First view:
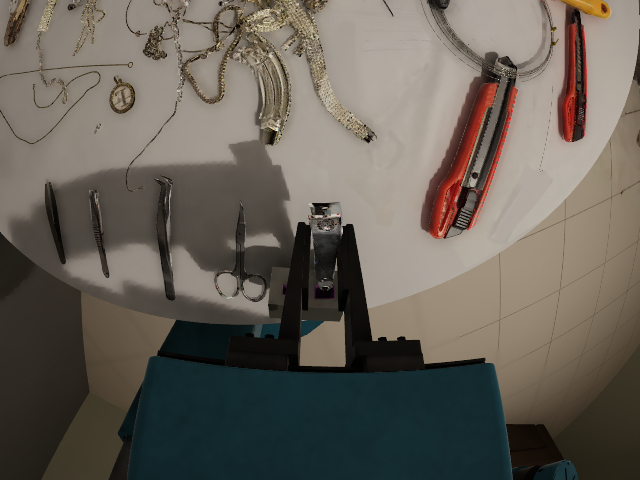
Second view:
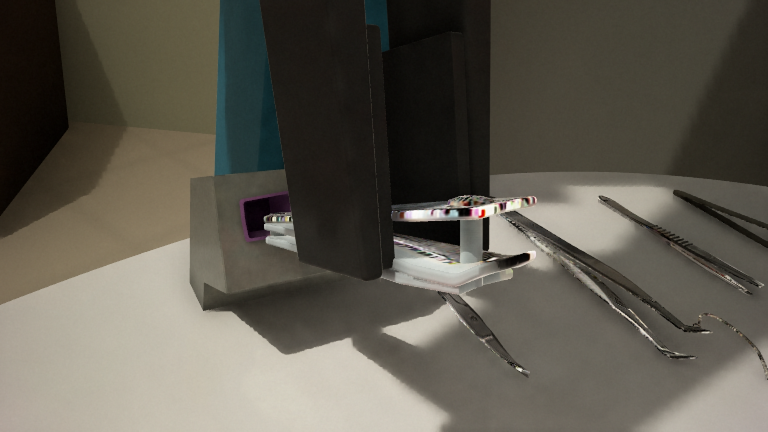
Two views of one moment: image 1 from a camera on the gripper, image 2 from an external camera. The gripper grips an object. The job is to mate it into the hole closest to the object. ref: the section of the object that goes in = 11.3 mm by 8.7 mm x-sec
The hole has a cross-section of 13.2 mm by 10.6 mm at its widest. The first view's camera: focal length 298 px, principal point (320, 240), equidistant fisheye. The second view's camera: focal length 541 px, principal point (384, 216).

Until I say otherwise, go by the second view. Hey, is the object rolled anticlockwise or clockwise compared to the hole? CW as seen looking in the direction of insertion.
clockwise
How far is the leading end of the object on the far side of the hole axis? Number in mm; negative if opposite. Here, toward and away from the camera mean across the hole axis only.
+1
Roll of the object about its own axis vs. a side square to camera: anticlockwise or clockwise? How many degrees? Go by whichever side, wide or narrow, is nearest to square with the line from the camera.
anticlockwise, 11.3°
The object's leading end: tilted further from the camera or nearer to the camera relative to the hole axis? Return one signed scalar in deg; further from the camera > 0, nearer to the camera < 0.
-5.7
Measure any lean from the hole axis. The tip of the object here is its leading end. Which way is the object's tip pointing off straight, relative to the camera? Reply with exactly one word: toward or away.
toward
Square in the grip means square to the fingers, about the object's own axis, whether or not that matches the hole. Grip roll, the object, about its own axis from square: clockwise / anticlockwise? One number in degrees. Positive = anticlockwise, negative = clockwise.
-2.2
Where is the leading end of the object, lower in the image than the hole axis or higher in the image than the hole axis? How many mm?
lower, 3 mm
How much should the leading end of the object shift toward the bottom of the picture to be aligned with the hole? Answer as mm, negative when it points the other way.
-3
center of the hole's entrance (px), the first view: (324, 292)
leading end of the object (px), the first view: (325, 286)
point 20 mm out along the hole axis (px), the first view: (328, 277)
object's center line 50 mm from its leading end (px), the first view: (326, 240)
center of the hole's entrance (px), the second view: (268, 215)
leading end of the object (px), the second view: (273, 226)
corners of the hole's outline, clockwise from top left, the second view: (242, 199), (289, 193), (293, 231), (247, 238)
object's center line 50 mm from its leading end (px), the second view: (393, 239)
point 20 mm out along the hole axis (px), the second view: (299, 218)
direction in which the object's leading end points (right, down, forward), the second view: [-0.62, -0.03, 0.78]
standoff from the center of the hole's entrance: 3 mm
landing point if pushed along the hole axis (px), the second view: (270, 226)
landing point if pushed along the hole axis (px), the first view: (324, 288)
